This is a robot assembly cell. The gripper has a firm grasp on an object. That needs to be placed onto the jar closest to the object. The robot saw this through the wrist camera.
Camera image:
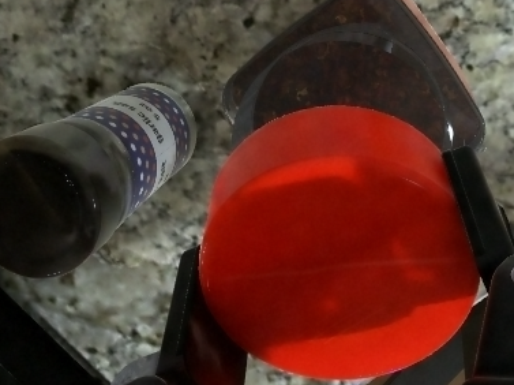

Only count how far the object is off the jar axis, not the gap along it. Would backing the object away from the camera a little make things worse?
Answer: Yes
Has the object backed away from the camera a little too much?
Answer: Yes
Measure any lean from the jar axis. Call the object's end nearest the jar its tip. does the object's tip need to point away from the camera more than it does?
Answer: yes
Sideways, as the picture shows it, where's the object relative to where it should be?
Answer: Too far right
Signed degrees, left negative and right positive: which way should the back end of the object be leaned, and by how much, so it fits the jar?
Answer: -10°
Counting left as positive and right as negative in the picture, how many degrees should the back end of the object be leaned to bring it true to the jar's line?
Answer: 10°
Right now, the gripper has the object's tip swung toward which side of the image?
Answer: Left
